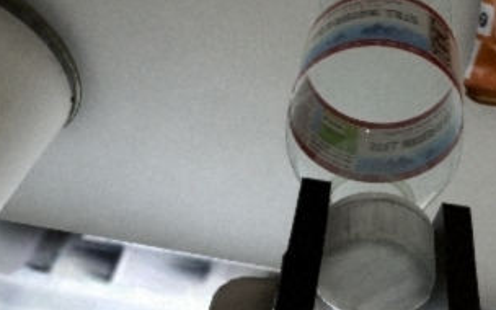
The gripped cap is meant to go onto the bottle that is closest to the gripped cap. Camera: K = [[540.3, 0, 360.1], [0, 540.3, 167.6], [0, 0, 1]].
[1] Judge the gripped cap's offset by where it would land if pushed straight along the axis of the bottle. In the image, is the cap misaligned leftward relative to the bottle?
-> No
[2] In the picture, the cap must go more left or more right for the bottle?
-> More left
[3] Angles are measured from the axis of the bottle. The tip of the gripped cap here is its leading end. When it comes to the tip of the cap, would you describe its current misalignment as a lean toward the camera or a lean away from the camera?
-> Away
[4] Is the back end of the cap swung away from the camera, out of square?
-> No
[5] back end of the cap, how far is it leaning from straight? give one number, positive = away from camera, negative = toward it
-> -6.0°
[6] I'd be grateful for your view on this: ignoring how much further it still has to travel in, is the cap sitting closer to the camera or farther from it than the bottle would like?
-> closer
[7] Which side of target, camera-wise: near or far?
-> Near.
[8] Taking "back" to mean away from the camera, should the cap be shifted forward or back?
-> back
